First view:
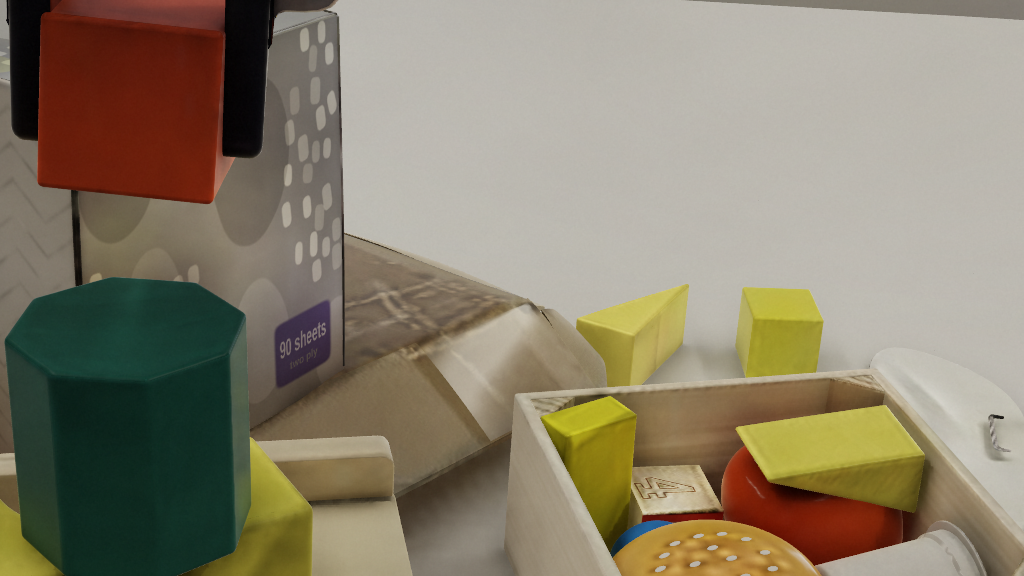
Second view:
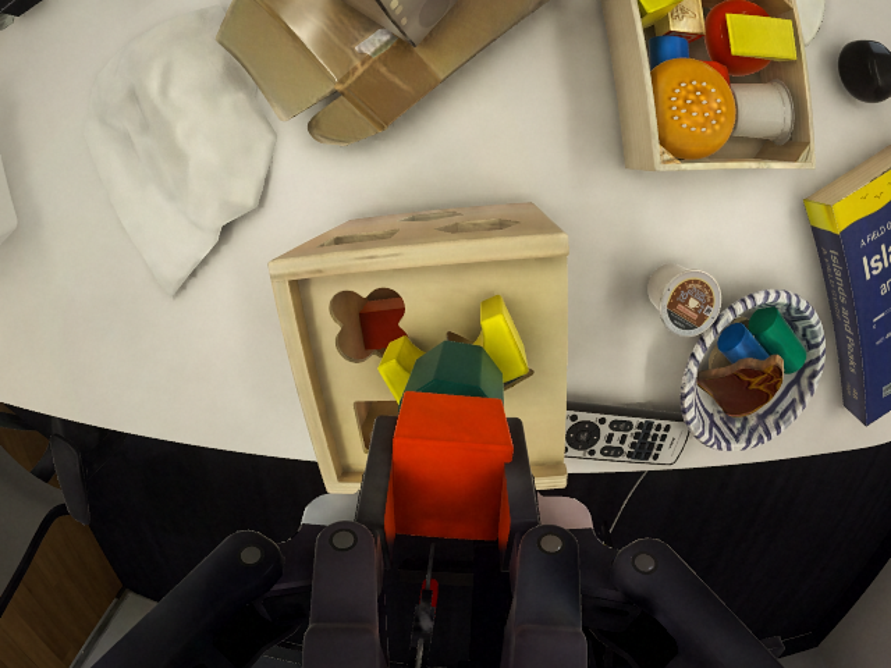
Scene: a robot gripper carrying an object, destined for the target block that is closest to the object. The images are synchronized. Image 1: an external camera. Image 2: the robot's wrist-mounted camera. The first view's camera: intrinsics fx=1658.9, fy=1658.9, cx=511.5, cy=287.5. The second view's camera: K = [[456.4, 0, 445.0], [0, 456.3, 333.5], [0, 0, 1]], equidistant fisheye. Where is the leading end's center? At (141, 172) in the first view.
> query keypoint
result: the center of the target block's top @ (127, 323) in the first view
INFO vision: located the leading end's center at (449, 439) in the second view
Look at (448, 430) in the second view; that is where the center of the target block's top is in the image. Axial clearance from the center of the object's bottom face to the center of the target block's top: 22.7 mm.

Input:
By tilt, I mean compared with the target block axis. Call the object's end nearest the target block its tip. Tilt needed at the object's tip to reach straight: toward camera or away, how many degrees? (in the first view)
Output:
Away, 6°
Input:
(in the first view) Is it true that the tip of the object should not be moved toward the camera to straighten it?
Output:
Yes
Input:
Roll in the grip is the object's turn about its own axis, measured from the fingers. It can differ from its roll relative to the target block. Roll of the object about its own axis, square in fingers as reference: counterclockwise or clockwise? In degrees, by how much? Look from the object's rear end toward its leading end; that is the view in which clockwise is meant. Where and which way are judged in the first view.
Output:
4° clockwise
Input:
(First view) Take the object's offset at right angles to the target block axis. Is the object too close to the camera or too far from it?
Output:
Too far
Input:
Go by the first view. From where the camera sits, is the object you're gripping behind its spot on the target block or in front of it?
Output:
Behind
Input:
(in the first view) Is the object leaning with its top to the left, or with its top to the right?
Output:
Top to the right
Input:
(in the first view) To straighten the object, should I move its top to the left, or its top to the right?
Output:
Top to the left
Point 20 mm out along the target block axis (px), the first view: (122, 215)
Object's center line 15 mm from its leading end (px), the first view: (145, 86)
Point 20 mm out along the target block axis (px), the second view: (443, 464)
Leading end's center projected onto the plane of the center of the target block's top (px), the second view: (453, 401)
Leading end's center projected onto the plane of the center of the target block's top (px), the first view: (145, 292)
